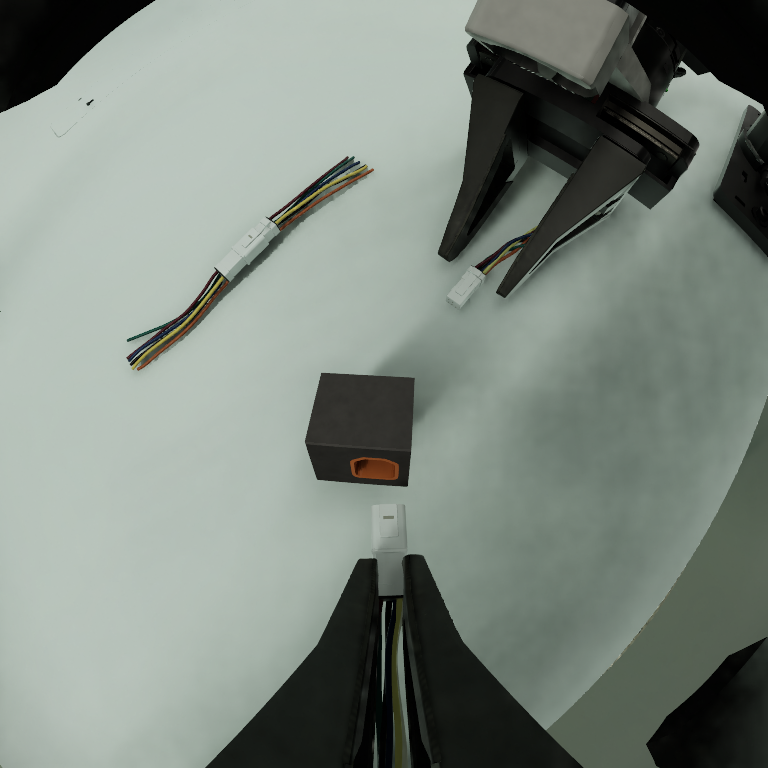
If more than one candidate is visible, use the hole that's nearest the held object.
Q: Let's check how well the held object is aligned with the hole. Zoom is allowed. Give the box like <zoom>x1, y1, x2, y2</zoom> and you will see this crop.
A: <zoom>280, 390, 520, 630</zoom>
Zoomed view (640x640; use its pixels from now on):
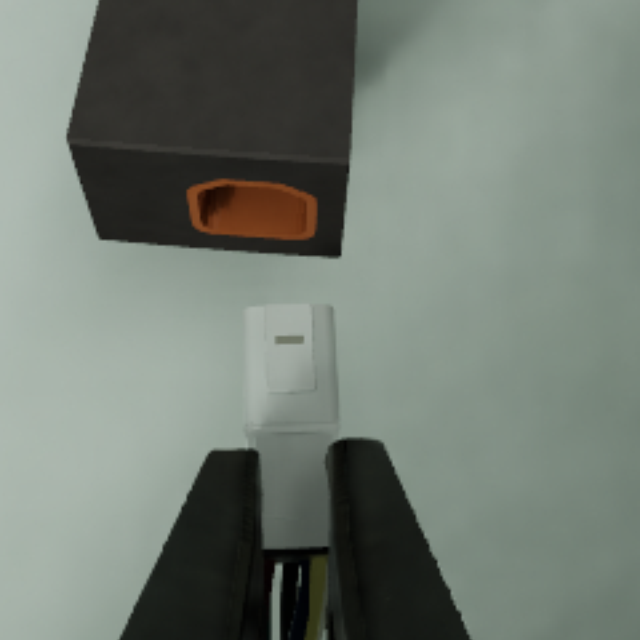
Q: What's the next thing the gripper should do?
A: Swing the held object's rear end 6° left, pivoting on its leading end. Move the held object 5.0 mm left and 5.9 mm to the near side. Then push it straight in.
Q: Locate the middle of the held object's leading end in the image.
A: (288, 318)
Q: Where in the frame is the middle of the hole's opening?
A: (252, 213)
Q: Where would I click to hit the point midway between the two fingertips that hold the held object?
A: (294, 479)
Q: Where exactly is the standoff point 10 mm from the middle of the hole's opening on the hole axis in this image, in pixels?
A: (243, 296)
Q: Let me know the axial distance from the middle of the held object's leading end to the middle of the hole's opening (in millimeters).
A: 9.5 mm
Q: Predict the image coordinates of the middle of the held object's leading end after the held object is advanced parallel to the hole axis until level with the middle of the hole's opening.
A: (294, 241)
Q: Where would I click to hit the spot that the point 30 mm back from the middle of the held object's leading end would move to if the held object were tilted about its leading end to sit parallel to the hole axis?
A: (264, 589)
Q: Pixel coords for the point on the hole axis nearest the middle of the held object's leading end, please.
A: (243, 292)
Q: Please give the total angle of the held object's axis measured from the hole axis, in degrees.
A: 6°
